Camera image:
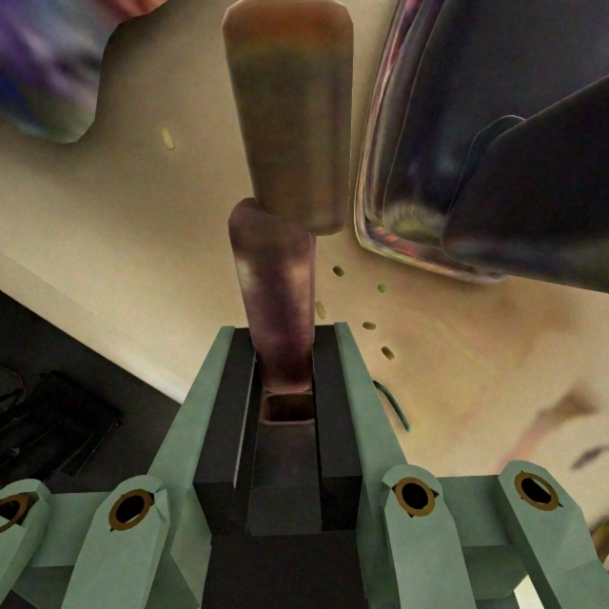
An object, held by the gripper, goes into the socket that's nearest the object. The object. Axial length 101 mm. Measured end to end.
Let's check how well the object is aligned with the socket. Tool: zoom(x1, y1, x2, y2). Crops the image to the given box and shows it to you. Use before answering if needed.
zoom(140, 140, 450, 450)
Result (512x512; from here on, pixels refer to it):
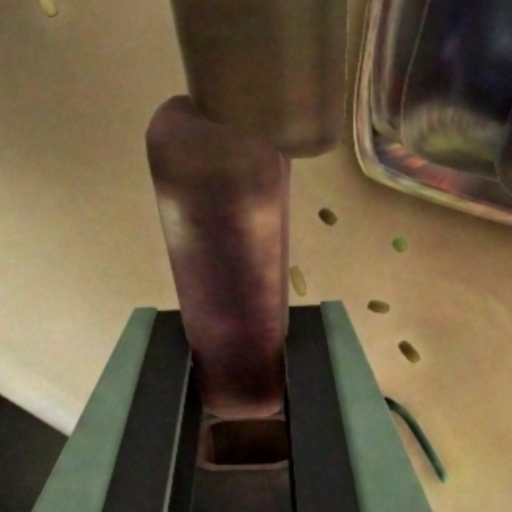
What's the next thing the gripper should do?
Tilt the object's rear end 8° away from the camera, pivoting on its leading end. Shift the object 2 mm towards the camera. Then slide it straight in.
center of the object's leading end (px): (247, 404)
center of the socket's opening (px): (248, 441)
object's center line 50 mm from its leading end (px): (229, 238)
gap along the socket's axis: 11 mm
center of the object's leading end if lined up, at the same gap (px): (247, 412)
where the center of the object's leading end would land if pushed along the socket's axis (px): (248, 433)
